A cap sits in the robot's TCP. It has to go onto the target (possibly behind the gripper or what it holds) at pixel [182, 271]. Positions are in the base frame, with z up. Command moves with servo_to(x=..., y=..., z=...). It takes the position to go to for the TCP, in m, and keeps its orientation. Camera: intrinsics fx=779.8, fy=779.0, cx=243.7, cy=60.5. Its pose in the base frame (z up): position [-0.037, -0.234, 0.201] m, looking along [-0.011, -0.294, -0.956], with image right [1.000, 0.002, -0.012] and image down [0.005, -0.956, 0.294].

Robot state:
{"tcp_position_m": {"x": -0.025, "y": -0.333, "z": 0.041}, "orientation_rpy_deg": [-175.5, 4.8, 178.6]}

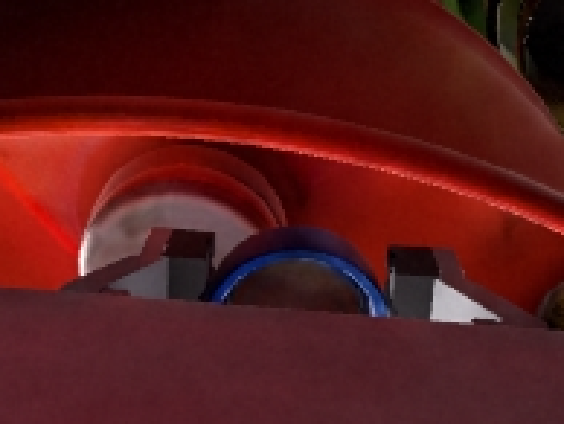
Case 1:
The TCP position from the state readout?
{"x": -0.025, "y": -0.333, "z": 0.041}
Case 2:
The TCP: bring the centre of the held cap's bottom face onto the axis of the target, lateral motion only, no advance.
servo_to(x=-0.053, y=-0.339, z=0.041)
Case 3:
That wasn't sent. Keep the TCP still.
servo_to(x=-0.025, y=-0.333, z=0.041)
